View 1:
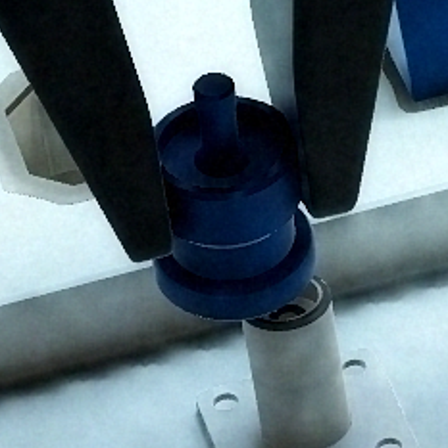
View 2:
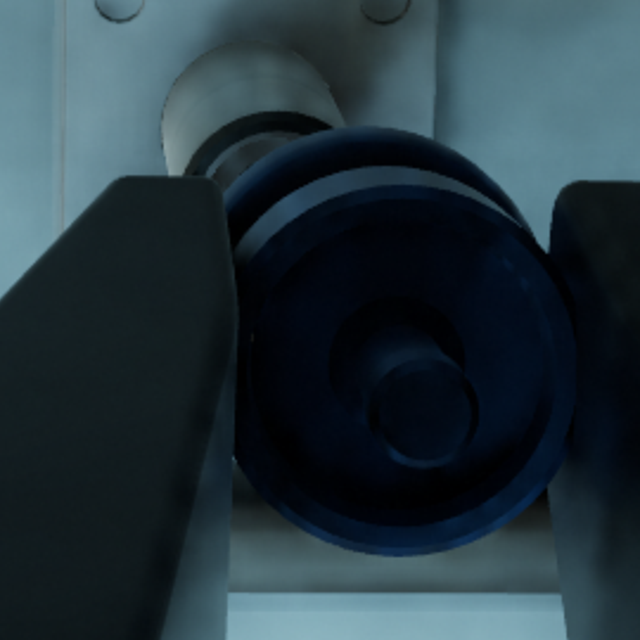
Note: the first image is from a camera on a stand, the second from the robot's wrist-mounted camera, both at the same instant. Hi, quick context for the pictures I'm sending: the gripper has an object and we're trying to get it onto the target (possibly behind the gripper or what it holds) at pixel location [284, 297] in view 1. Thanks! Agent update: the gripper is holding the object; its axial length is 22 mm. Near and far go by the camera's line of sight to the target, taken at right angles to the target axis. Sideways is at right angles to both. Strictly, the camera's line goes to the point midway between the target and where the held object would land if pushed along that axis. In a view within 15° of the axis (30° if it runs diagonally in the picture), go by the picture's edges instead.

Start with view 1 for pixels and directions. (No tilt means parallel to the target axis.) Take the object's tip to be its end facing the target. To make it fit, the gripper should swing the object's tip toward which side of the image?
Right
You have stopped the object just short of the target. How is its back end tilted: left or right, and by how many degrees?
Right, 2.4°
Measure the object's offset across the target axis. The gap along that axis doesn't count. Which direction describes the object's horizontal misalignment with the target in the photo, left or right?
Left
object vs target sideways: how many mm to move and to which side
3.8 mm, right
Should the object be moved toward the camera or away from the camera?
toward the camera
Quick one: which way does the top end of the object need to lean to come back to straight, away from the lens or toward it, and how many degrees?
Away from the lens, 6.9°
